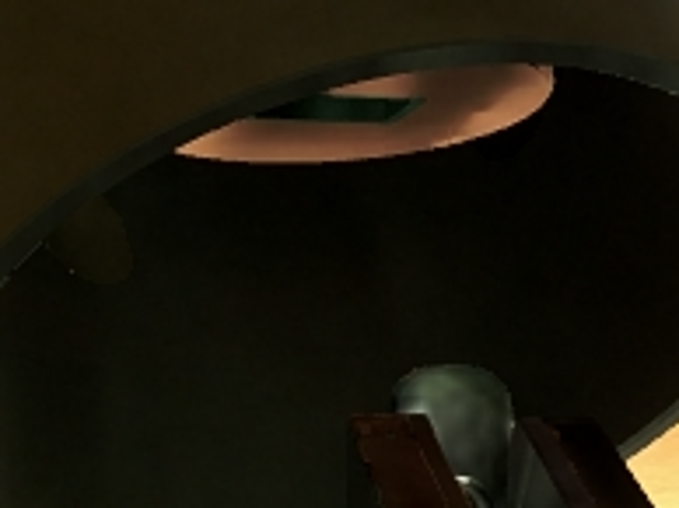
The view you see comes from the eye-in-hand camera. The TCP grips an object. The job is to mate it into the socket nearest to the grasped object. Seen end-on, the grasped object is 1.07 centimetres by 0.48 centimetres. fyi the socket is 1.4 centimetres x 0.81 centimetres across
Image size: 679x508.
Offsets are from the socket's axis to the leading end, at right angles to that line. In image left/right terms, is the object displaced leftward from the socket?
No
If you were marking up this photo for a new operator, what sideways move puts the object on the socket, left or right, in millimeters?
Left, 9 mm
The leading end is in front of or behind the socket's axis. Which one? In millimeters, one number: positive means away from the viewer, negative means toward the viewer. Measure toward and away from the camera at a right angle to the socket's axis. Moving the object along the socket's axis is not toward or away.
-5
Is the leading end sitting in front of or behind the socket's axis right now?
in front
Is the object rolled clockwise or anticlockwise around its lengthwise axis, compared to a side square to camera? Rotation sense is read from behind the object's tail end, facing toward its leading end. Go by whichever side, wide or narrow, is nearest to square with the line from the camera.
clockwise
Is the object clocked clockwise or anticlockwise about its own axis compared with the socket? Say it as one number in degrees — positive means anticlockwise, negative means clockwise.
12
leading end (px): [445, 367]
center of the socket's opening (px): [331, 108]
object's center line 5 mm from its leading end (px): [448, 423]
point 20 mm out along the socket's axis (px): [344, 315]
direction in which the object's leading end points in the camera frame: [-0.02, -0.98, 0.22]
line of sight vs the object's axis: 83°
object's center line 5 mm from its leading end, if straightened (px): [449, 423]
